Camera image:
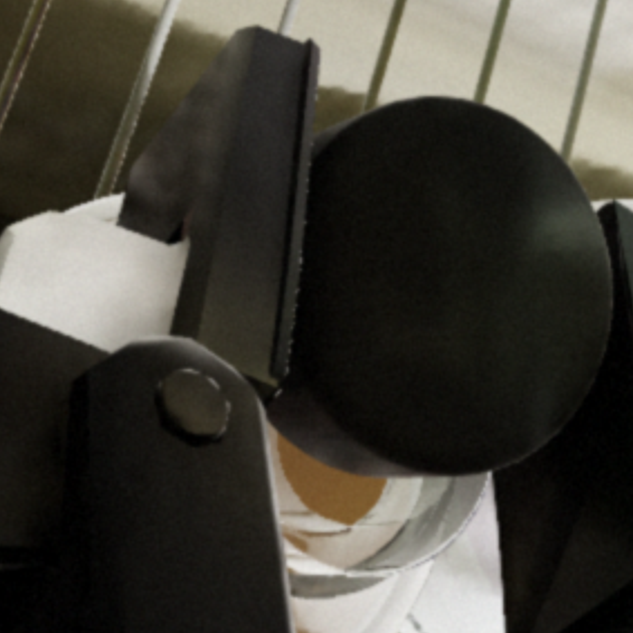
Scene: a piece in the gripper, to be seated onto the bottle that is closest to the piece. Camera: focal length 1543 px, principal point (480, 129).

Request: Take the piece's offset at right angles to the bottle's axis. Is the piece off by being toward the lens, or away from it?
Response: Toward the lens, 1.0 mm.
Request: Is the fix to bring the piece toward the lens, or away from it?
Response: Away from the lens, 1.0 mm.
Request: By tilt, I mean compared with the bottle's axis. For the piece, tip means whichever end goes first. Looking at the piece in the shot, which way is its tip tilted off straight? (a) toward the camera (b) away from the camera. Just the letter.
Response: a
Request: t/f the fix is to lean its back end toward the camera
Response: true
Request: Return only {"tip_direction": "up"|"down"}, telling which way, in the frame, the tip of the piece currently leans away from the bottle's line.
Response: {"tip_direction": "up"}
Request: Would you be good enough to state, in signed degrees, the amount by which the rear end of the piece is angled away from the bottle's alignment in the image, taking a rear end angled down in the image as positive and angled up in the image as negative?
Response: +2°
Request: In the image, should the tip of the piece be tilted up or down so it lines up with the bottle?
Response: down
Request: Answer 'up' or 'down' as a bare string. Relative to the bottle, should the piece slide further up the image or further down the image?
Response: down
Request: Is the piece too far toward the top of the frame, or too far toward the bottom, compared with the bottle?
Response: Too far toward the top
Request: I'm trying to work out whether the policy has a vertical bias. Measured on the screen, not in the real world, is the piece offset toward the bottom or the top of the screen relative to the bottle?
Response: Top
